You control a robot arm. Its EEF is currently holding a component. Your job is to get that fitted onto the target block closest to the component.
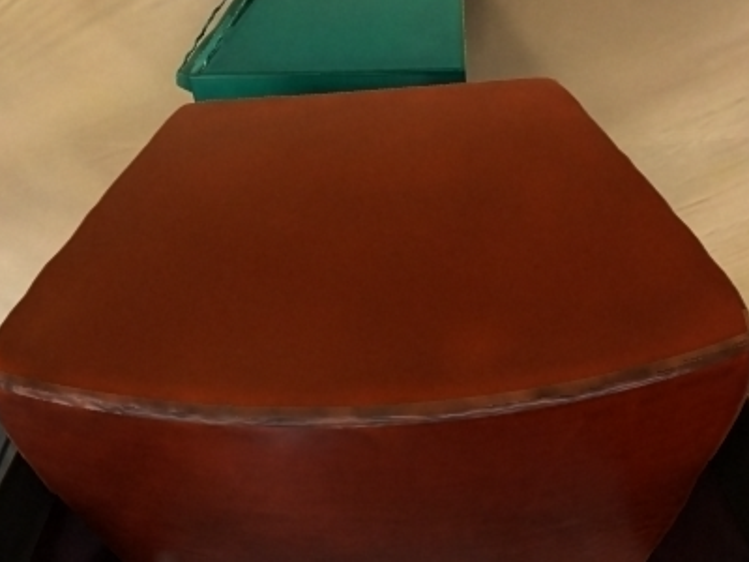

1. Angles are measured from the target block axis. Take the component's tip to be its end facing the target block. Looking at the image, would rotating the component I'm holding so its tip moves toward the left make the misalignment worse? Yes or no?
Yes
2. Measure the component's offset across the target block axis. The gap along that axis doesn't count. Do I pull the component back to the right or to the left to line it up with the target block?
left
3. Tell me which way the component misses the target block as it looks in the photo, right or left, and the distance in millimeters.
Right, 9 millimeters
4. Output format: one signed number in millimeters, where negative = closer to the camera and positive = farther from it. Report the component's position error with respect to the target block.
-3
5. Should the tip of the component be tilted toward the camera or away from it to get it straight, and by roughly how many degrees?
Toward the camera, 16°
